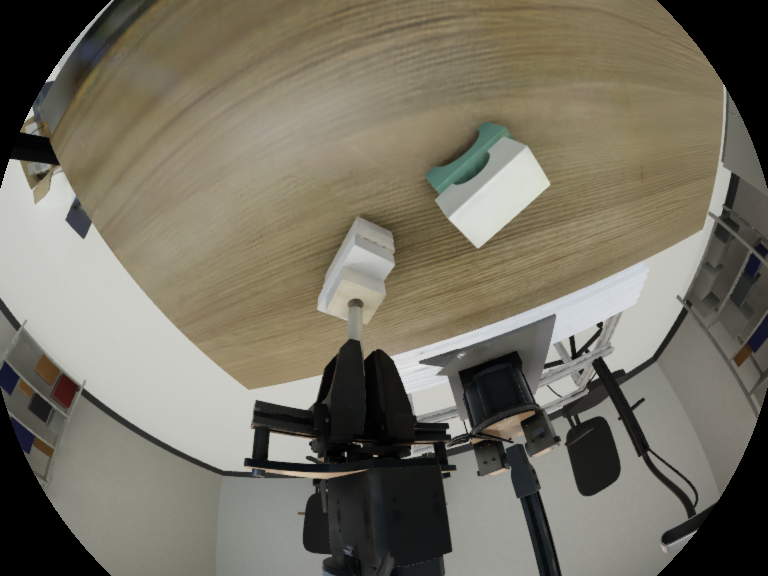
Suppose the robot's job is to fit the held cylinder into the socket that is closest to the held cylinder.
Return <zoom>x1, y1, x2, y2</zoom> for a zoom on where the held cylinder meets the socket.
<zoom>320, 260, 420, 360</zoom>
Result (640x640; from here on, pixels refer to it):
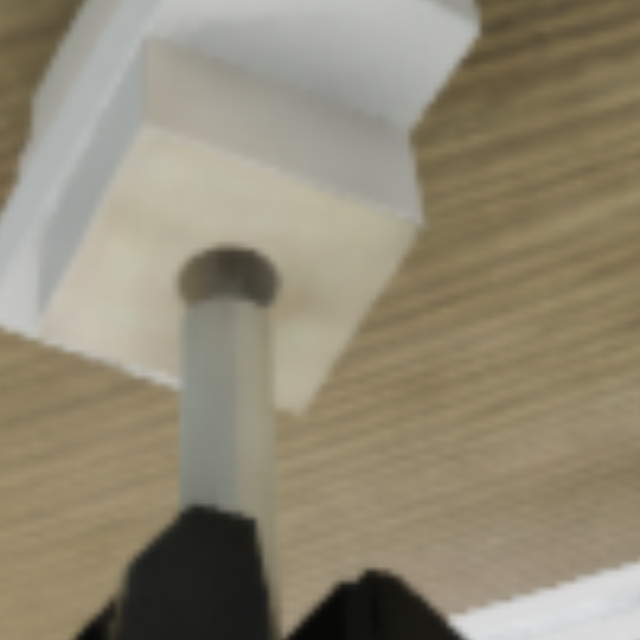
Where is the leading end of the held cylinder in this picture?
(226, 325)
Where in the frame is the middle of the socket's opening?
(228, 285)
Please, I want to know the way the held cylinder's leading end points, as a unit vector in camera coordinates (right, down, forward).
[-0.07, -0.72, 0.69]
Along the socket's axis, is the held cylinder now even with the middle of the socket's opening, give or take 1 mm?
no
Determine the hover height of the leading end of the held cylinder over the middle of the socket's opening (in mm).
3.9 mm
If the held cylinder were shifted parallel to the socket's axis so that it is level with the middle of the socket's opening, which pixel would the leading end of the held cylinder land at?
(225, 298)
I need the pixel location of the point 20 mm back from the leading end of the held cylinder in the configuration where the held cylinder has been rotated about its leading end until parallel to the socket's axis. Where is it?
(232, 482)
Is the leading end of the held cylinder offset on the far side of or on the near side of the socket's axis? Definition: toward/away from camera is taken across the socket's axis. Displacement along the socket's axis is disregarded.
far side
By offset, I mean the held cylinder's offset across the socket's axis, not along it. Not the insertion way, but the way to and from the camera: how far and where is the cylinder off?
1.7 mm too far from the camera
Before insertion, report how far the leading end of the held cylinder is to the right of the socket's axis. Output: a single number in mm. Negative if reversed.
-0.3
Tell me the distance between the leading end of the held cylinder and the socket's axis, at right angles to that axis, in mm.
1.7 mm
